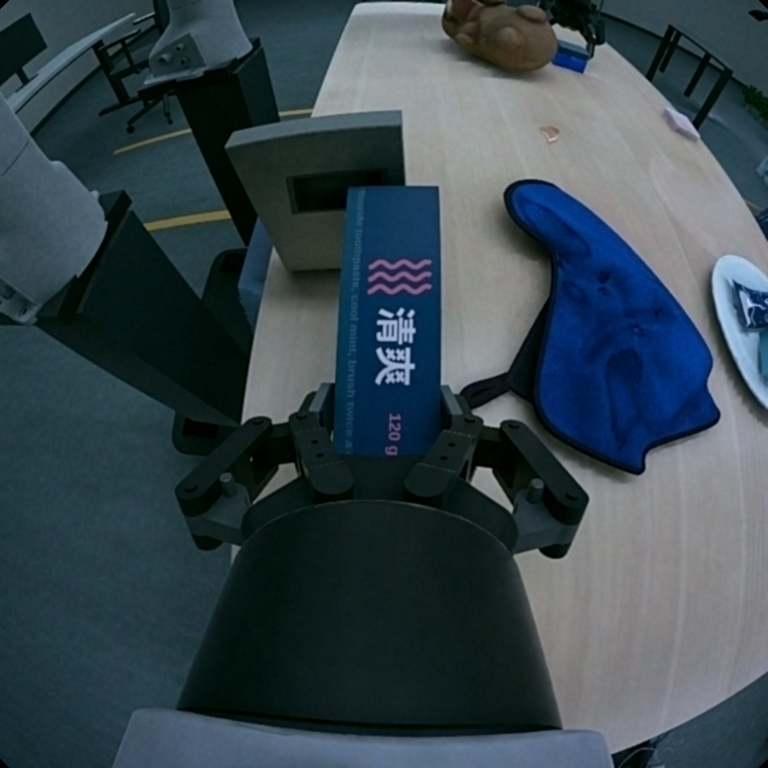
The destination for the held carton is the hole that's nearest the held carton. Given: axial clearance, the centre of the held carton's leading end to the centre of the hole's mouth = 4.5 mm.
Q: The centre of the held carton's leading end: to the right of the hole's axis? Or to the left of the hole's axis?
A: Right

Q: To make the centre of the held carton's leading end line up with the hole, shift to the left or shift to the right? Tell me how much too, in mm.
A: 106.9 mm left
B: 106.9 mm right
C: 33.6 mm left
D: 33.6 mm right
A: C

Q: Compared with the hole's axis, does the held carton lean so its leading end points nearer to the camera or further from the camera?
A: Nearer

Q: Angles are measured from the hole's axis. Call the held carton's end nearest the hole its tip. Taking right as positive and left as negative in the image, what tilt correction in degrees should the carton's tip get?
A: 2.1°

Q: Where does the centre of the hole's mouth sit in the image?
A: (336, 192)

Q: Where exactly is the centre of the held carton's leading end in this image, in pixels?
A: (391, 198)

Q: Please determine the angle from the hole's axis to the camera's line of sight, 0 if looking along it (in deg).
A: 41.9

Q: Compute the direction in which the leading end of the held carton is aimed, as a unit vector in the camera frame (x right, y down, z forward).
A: [0.04, -0.99, 0.10]

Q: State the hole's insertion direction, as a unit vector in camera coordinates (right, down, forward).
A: [0.05, -0.94, 0.33]

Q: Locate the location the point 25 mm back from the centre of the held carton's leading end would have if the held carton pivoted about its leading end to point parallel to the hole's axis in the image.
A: (389, 227)

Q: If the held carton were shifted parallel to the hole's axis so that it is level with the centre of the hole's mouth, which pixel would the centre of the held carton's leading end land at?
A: (391, 193)
